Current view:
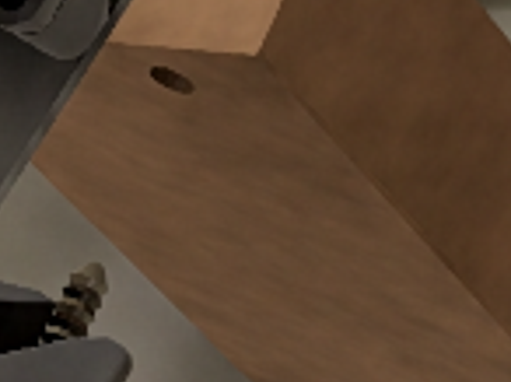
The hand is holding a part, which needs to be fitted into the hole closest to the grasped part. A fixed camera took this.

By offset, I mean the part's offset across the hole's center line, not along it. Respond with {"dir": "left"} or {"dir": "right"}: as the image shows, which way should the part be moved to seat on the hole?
{"dir": "left"}
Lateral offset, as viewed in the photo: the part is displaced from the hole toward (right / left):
Right
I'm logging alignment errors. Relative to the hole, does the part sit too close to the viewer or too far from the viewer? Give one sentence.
It sits too close to the viewer.
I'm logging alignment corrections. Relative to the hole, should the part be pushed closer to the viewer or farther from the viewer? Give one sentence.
It should be pushed farther from the viewer.
